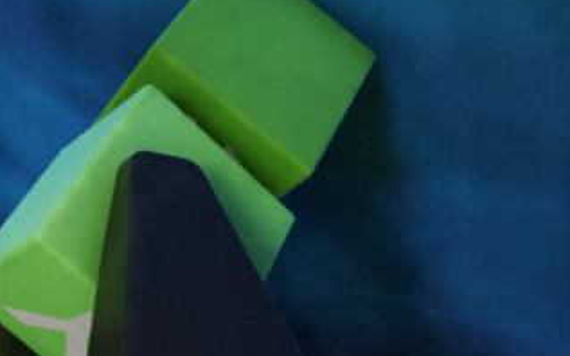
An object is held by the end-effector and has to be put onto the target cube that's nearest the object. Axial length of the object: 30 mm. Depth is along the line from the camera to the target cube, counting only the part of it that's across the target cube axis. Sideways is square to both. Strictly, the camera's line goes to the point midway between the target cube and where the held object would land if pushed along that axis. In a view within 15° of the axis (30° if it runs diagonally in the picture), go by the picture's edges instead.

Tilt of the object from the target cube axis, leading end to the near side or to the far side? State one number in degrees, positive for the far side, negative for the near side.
-1
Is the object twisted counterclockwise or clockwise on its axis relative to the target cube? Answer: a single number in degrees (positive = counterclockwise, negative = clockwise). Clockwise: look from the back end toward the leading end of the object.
-9
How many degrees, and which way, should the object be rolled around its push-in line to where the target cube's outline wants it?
9° counterclockwise.
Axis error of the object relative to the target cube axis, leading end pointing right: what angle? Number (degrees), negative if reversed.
-2
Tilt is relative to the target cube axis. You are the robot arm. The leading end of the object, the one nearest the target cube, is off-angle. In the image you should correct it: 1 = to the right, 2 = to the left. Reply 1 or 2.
1
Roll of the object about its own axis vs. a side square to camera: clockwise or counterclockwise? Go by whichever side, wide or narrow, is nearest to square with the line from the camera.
Clockwise
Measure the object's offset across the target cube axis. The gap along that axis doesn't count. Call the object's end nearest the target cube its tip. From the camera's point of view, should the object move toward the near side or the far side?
Toward the near side.
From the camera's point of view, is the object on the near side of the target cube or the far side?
The far side.
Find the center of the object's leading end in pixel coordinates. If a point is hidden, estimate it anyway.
(172, 179)
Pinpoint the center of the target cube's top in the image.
(188, 154)
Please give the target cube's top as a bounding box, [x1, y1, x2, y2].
[82, 45, 313, 247]
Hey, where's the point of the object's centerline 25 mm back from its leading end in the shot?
(91, 305)
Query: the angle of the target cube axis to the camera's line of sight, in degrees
54 degrees
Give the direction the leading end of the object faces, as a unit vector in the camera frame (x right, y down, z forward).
[0.46, -0.63, 0.63]
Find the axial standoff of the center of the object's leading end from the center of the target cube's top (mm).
3.4 mm
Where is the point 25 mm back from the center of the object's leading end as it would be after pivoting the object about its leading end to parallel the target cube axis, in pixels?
(87, 301)
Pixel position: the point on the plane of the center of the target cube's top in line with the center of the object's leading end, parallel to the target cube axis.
(182, 165)
